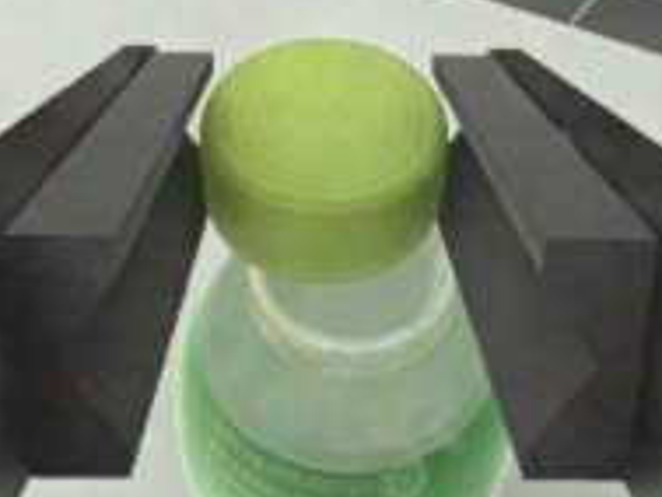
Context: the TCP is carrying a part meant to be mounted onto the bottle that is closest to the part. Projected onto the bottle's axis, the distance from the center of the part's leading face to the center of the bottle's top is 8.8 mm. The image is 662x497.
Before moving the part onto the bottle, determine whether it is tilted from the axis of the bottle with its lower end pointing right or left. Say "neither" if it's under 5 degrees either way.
neither

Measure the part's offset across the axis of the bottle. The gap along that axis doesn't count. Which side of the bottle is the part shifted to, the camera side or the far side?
The camera side, 2.2 mm.

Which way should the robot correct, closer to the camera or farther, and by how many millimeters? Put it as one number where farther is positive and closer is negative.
+2.2 mm

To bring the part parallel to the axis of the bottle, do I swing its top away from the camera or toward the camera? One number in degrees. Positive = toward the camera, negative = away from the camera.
2

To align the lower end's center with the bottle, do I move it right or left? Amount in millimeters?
4.1 mm right

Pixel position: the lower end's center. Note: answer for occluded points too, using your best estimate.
[323, 185]

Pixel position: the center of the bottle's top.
[353, 214]

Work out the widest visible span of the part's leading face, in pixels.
238

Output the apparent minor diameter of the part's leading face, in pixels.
181

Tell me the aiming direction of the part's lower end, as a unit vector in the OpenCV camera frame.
[0.00, 0.68, 0.73]

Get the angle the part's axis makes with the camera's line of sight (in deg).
40

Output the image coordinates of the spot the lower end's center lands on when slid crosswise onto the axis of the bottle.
[355, 173]

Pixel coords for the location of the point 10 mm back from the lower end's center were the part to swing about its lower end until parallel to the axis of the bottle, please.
[323, 133]

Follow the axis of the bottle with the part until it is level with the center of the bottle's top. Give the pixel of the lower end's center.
[323, 226]
